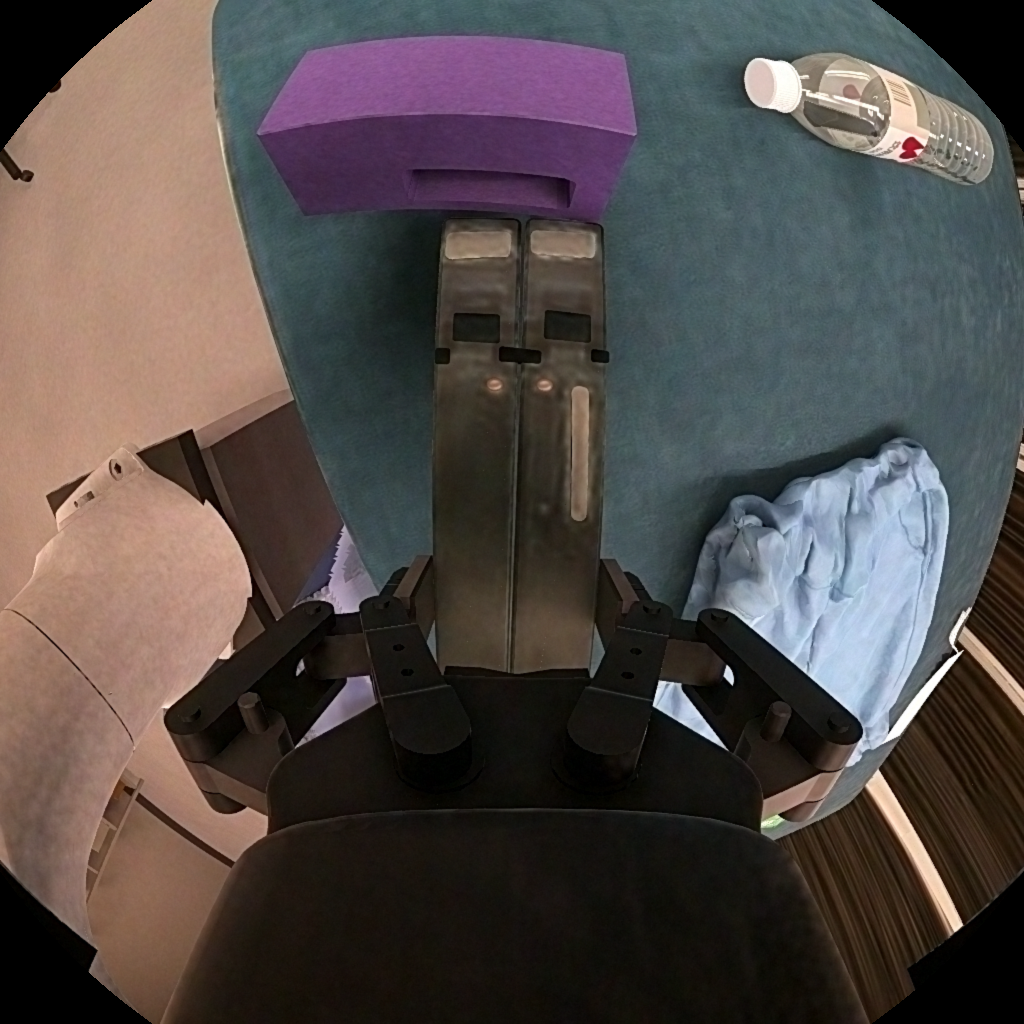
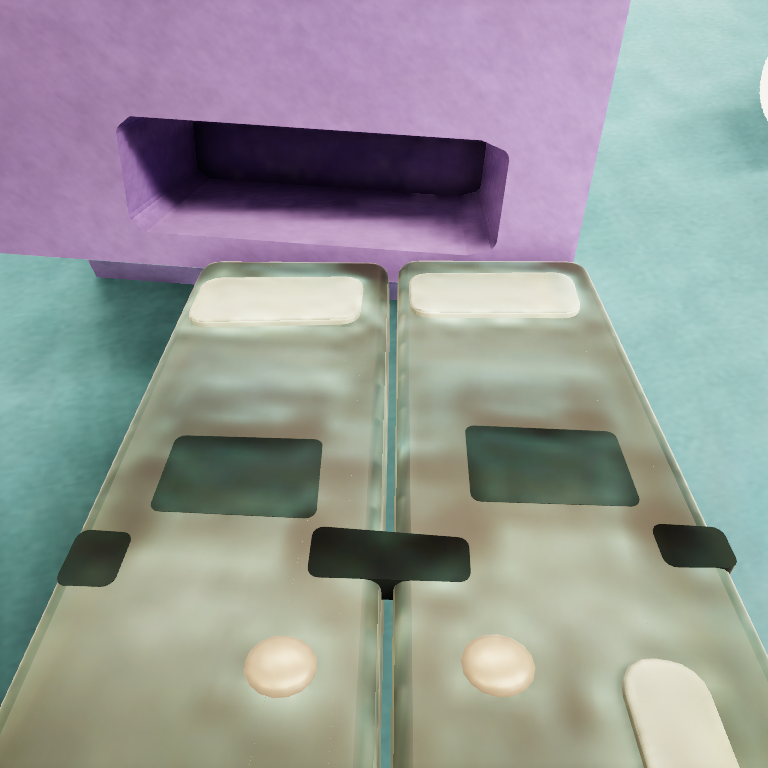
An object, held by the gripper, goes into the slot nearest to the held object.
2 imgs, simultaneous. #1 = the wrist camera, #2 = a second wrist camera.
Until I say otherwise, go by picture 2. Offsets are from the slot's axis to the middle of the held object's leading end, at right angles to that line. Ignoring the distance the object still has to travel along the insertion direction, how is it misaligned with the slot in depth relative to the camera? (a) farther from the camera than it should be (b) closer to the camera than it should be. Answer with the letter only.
a

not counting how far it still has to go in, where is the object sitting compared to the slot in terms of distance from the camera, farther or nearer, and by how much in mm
farther, 11.2 mm

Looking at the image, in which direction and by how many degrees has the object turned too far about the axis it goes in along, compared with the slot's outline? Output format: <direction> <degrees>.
counterclockwise 3.5

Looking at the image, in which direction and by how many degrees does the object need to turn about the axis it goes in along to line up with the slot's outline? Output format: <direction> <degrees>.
clockwise 3.5

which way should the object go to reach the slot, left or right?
left

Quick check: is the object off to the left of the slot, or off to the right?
It's off to the right.

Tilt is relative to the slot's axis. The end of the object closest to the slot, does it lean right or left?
It leans left.

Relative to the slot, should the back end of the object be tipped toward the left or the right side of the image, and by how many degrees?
Toward the left side, 4.4 degrees

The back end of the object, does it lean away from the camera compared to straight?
Yes
